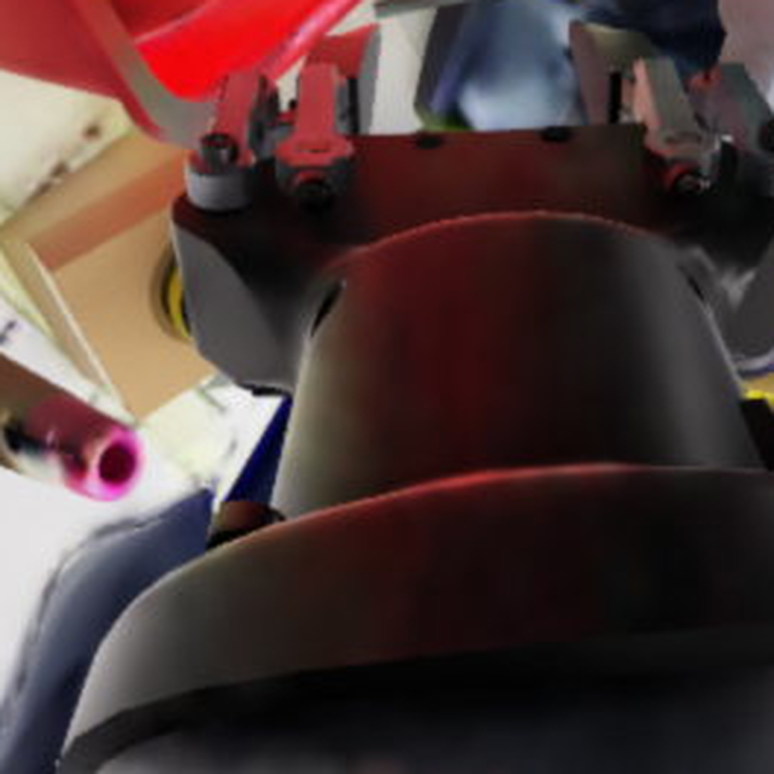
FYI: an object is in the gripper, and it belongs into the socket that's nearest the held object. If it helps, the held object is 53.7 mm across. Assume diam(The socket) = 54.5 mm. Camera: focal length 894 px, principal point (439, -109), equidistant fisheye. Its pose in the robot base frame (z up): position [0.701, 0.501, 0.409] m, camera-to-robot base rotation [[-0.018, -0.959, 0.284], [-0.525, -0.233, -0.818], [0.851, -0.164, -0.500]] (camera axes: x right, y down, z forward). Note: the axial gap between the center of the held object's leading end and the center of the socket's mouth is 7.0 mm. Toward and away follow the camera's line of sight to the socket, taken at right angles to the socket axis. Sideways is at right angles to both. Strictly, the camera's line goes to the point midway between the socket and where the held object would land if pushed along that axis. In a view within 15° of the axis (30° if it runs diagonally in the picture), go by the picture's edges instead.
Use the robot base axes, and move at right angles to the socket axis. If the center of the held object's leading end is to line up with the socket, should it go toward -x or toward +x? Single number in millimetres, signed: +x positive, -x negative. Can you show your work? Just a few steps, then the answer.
Move toward the bottom of the picture ≈ -0.7 mm, along [-0.75, 0.54, -0.37]
Move away from the viewer ≈ 0.2 mm, along [-0.59, -0.81, 0.01]
x: -0.7 × -0.75 + 0.2 × -0.59 = 0.4 mm
So: 0.4

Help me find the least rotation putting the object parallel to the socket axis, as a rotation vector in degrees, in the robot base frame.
[-2, -7, 1]

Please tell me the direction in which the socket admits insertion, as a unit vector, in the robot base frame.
[0.29, -0.22, -0.93]

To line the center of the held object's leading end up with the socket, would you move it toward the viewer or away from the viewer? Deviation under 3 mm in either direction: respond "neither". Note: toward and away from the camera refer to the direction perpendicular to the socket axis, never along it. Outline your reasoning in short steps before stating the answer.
Leading end at (220, 290), socket at (214, 283)
Gap along the axis ≈ 7.0 mm
Pushed straight in, it lands at (212, 283)
Its miss has a component of 0.4 px toward the viewer
Scale that way ≈ 1.71 px/mm
Offset = 0.4 / 1.71 = 0.2 mm
So: neither

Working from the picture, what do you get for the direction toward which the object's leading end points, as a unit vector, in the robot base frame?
[0.17, -0.19, -0.97]

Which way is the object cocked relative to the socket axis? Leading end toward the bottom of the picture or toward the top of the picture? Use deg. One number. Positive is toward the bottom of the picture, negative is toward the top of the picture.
7

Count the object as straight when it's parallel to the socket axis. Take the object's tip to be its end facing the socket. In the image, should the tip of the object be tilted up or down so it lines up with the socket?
up
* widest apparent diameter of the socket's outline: 116 px
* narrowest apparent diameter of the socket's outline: 93 px
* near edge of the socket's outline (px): (176, 251)
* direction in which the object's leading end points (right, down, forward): [-0.73, 0.04, 0.68]
